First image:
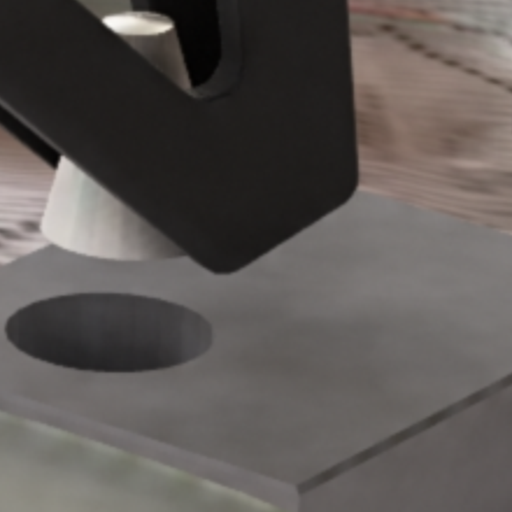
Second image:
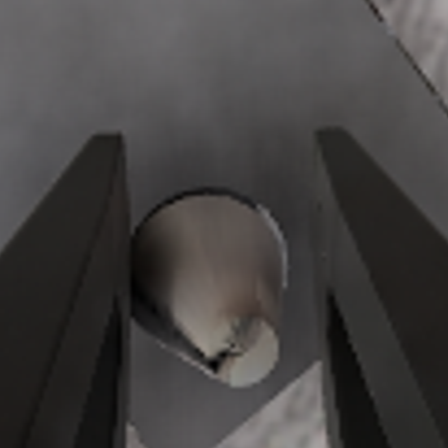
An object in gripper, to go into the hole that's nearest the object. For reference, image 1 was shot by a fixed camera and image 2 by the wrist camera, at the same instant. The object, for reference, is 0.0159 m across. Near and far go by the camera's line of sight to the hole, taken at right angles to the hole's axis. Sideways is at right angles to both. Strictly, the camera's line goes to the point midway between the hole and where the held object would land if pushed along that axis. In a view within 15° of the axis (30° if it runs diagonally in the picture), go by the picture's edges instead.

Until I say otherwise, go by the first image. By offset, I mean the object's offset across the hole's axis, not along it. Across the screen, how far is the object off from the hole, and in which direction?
1.8 mm to the right
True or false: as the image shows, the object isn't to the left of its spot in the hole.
True
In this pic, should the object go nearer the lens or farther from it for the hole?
Nearer
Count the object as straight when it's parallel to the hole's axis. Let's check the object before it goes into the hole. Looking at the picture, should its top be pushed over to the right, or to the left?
Right
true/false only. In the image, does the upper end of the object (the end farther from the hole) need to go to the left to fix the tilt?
false
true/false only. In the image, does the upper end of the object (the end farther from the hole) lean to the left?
true
